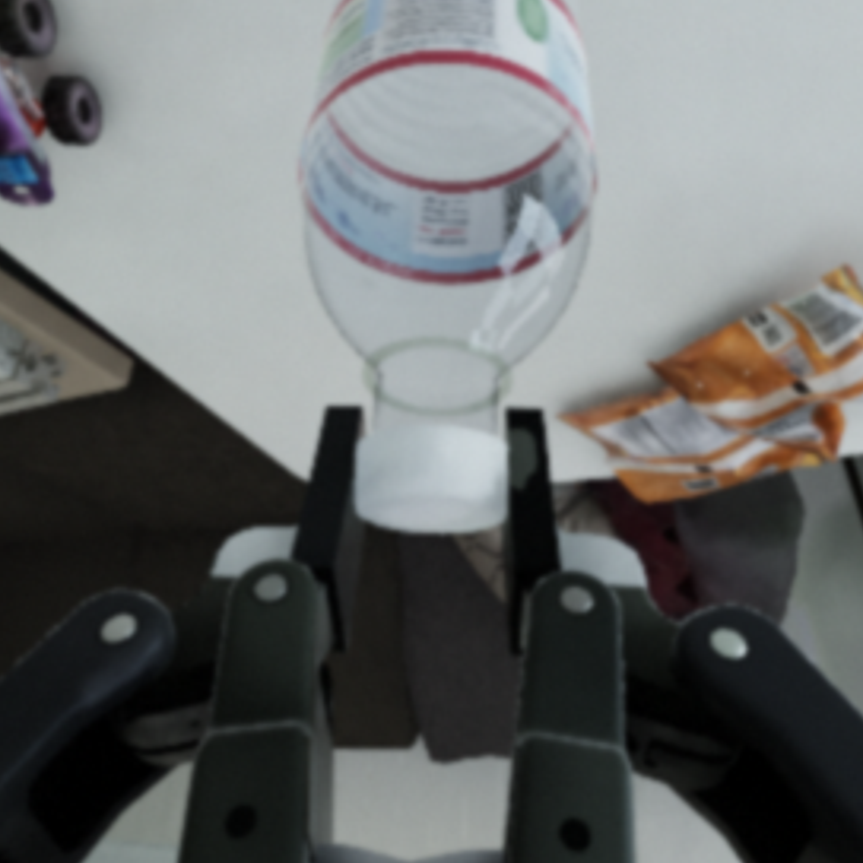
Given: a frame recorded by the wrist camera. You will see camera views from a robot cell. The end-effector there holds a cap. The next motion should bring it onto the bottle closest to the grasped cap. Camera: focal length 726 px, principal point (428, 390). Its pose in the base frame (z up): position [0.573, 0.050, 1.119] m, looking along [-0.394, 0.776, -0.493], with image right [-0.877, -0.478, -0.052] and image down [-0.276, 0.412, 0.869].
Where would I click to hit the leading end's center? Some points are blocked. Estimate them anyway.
(433, 452)
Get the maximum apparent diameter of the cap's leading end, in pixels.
159 px
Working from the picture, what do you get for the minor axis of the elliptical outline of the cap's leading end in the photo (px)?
53 px
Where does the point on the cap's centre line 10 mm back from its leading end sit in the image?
(431, 507)
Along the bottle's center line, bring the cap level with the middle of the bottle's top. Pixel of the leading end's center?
(434, 436)
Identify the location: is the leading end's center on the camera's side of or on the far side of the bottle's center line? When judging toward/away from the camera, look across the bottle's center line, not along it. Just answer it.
far side
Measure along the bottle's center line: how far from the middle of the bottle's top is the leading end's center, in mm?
3.3 mm
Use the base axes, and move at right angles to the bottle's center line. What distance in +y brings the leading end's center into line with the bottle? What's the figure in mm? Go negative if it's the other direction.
-2.0
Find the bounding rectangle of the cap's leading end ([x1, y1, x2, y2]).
[354, 423, 513, 476]
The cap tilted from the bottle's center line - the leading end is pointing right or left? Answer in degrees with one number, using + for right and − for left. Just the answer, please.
-1
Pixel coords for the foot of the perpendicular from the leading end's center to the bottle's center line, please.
(433, 447)
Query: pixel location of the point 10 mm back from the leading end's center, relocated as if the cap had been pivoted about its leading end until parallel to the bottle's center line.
(431, 505)
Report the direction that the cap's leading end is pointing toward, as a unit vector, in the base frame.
[0.06, -0.08, -1.00]
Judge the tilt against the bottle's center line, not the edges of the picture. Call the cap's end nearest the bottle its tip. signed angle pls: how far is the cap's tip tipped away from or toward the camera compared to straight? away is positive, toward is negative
-5°
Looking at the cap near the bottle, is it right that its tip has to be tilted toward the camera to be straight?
No
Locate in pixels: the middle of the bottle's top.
(434, 430)
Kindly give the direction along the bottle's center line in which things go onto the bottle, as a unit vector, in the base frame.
[0.00, 0.00, -1.00]
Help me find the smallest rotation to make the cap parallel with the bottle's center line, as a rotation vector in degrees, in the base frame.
[4, 3, 0]
